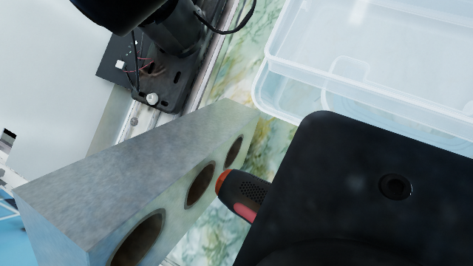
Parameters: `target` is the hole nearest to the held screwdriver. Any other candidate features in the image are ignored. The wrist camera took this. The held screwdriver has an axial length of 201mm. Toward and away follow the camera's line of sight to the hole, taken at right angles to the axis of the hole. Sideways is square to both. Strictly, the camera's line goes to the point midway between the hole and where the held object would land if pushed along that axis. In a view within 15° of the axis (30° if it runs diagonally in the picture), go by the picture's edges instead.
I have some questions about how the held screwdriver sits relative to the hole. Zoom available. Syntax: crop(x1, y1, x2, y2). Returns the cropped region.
crop(180, 140, 290, 250)
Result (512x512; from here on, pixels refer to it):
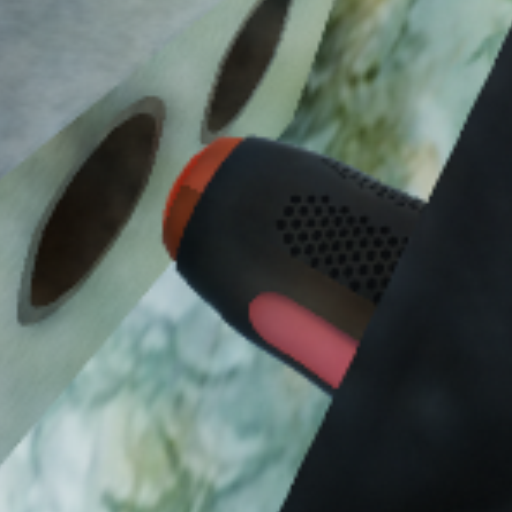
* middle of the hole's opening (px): (96, 207)
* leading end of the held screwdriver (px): (181, 182)
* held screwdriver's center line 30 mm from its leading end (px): (355, 282)
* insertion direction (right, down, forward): [-0.87, -0.41, 0.27]
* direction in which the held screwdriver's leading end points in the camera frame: [-0.86, -0.42, 0.28]
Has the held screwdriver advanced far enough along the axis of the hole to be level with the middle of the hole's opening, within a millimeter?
no
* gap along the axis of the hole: 5.4 mm
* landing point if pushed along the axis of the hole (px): (151, 166)
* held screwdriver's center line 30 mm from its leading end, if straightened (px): (356, 279)
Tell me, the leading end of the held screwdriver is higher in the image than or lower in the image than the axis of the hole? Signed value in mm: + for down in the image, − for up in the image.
-8.9
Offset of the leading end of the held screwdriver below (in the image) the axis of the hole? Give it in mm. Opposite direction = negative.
-8.9
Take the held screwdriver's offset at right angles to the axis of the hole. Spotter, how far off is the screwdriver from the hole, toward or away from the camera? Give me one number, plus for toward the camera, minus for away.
-13.6 mm
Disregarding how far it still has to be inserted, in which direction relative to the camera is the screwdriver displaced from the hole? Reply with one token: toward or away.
away
